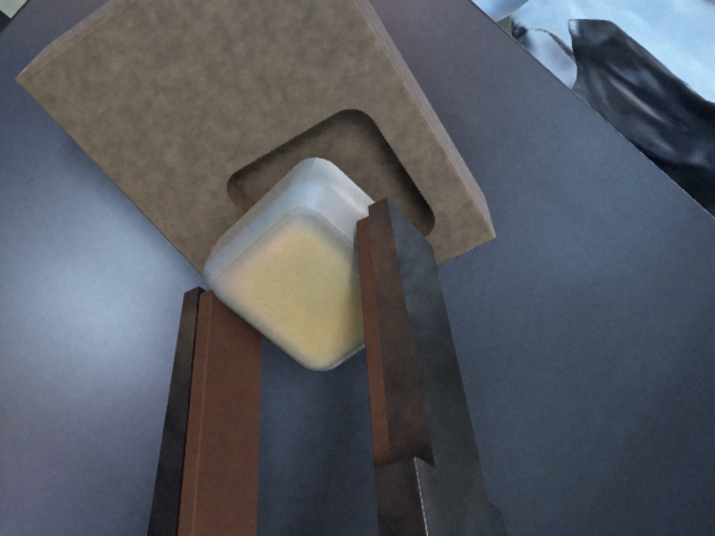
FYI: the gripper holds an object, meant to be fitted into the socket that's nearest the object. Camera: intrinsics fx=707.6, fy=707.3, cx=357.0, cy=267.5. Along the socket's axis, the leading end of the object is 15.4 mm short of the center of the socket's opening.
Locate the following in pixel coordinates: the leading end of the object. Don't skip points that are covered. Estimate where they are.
(323, 255)
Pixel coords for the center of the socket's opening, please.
(332, 206)
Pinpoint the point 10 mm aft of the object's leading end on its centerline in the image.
(313, 285)
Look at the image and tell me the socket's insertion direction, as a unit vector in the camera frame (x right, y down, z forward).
[0.00, -0.61, 0.80]
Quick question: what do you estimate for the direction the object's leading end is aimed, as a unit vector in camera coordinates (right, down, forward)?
[0.14, -0.57, 0.81]
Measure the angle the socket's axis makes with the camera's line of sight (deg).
32
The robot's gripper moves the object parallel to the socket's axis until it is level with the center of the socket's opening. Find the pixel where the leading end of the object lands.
(325, 213)
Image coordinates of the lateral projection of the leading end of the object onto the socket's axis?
(330, 248)
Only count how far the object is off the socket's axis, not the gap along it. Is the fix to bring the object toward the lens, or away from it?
Toward the lens, 1.9 mm.
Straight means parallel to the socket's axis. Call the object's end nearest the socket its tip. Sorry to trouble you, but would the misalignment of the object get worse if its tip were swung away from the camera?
Yes
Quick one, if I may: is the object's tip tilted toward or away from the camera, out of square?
Away
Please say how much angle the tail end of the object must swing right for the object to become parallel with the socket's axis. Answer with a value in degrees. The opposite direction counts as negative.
8
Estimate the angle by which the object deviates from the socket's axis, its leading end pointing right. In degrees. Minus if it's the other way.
8
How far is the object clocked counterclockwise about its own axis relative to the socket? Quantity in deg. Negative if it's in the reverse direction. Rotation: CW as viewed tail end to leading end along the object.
14
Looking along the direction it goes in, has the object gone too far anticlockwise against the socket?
Yes
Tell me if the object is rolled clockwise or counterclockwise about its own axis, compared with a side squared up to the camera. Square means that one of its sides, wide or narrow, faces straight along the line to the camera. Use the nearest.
clockwise
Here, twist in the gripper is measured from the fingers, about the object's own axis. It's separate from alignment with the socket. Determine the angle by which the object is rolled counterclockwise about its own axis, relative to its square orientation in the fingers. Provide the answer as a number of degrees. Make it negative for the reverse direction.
14
